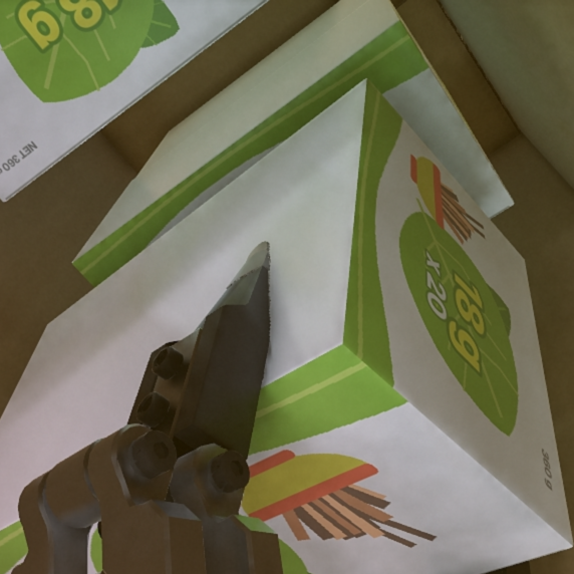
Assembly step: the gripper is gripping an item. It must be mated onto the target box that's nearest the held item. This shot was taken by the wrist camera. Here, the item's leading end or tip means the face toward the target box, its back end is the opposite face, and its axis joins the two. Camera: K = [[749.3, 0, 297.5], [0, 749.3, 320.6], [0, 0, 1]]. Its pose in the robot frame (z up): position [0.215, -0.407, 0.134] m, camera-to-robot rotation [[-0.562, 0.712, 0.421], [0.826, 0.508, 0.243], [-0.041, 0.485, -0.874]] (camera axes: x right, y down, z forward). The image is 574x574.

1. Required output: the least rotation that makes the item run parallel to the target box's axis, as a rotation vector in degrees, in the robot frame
[5, -14, 0]
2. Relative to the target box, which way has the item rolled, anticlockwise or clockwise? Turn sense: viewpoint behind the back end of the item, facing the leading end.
Anticlockwise
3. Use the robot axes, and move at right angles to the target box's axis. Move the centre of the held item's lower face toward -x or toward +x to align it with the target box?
-x
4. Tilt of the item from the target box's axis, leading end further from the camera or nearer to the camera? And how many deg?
15° nearer
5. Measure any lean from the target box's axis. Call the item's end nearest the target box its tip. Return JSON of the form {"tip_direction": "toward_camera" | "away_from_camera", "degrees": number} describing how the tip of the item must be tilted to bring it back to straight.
{"tip_direction": "away_from_camera", "degrees": 15}
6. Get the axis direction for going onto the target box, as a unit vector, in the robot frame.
[0.00, 0.00, -1.00]
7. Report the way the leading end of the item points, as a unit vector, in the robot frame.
[-0.25, -0.09, -0.96]
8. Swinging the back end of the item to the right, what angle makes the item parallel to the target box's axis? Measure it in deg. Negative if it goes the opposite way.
2
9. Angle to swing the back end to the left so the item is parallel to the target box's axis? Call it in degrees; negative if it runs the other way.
-2
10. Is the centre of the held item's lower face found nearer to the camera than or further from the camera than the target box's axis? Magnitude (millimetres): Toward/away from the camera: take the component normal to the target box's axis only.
6.8 mm further
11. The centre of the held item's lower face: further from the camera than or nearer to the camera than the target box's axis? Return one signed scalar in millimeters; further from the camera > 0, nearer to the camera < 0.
6.8
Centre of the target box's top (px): [285, 235]
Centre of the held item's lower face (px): [265, 292]
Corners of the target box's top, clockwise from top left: [69, 263], [400, 18], [516, 205], [198, 400]
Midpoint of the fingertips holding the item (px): [367, 338]
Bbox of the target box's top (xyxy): [69, 18, 516, 400]
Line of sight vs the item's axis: 43°
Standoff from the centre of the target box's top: 31.8 mm
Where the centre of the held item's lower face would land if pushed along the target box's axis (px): [273, 251]
